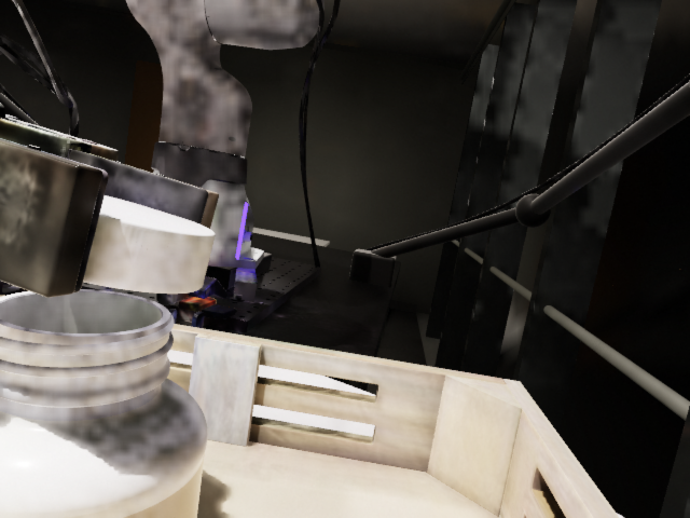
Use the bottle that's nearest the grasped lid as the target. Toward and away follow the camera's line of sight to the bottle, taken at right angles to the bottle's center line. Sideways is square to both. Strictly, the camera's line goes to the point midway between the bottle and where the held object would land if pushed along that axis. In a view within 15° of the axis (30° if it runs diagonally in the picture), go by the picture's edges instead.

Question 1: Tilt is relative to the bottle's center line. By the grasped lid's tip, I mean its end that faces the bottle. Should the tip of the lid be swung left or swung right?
It should be swung right.

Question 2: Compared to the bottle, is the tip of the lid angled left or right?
Left.

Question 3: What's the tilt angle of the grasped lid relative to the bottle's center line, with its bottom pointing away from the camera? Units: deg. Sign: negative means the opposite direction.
0

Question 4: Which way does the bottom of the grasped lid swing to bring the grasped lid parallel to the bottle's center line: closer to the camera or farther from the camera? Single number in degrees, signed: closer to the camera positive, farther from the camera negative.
0

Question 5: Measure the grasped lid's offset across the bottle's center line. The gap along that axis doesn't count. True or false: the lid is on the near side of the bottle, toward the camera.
True

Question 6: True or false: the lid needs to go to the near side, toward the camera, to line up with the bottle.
False

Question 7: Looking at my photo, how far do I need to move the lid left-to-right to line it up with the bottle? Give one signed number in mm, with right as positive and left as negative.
-3 mm

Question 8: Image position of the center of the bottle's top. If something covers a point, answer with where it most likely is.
(85, 309)

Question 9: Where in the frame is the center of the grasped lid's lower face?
(103, 262)

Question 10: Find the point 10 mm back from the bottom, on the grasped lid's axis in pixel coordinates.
(116, 215)

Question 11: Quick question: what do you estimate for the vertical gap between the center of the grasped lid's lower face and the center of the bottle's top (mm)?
11

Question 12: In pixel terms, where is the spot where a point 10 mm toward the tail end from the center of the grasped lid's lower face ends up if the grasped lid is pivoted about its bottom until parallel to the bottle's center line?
(108, 213)

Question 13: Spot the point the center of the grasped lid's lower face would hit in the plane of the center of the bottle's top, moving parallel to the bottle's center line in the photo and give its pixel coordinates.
(99, 313)

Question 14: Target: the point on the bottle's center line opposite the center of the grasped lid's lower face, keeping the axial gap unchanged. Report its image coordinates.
(89, 259)
